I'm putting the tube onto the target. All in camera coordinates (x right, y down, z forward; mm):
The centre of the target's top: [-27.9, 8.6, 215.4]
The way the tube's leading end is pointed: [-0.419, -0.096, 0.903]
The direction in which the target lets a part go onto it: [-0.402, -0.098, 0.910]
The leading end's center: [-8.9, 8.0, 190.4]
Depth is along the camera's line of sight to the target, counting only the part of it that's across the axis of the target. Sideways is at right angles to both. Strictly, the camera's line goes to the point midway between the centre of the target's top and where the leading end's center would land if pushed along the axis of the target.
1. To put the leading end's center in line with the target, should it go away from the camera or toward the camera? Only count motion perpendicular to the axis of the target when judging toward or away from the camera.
Toward
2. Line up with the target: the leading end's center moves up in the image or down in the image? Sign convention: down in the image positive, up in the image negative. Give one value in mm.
6.1
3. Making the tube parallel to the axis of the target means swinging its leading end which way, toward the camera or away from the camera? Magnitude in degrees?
Away, 1°
